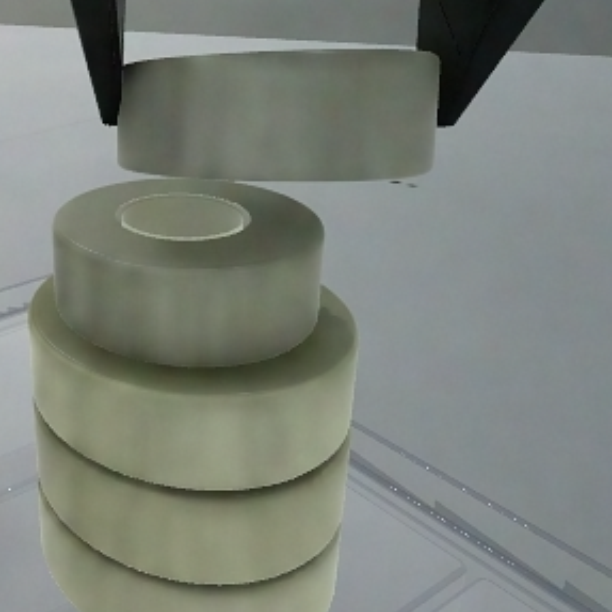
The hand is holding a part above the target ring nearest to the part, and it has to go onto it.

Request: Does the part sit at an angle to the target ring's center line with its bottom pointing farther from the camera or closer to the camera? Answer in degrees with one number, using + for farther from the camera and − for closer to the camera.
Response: -12.5
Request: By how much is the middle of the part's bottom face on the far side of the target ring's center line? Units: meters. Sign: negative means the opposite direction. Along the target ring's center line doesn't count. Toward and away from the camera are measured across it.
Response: -0.0049
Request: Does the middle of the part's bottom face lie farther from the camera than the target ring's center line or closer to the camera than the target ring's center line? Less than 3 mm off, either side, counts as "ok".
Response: closer
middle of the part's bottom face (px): [262, 169]
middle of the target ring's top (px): [180, 214]
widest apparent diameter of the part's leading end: 315 px
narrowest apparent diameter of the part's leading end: 24 px
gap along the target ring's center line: 0.0105 m
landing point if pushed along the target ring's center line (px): [259, 227]
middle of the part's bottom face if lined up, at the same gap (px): [181, 159]
